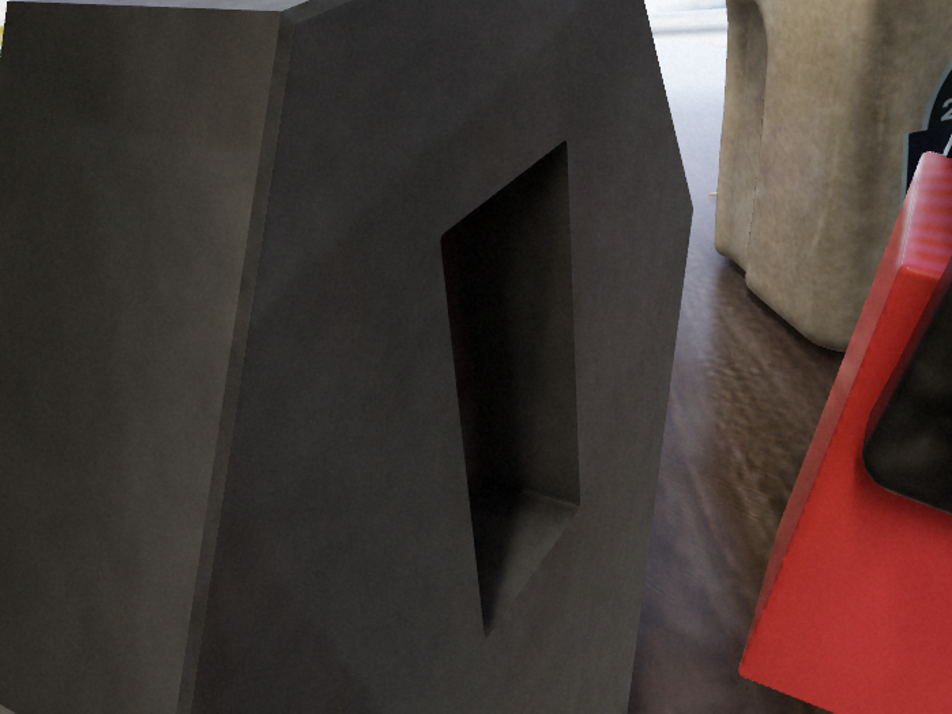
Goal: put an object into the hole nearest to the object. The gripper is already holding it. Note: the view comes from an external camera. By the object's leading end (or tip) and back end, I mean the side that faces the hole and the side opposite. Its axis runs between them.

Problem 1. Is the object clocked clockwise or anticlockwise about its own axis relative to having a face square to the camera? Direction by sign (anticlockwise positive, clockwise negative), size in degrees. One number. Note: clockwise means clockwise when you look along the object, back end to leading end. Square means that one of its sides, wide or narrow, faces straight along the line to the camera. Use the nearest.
+35.5

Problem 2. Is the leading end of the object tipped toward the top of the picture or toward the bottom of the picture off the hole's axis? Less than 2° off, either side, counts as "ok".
up

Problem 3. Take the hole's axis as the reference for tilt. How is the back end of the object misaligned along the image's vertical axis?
Tilted down

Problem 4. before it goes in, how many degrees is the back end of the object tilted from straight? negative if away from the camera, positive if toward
-11.3°

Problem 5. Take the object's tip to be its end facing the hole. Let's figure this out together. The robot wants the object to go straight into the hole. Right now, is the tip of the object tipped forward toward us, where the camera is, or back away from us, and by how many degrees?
Forward toward us, 11.3 degrees.

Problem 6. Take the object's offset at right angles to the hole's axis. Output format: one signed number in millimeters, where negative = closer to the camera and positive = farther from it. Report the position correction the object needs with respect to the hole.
-1.2
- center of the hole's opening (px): [524, 399]
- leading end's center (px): [823, 428]
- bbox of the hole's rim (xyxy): [439, 137, 580, 641]
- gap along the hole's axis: 37.7 mm
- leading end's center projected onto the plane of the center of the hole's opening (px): [536, 364]
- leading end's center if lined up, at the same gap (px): [812, 469]
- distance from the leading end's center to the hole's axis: 5.2 mm
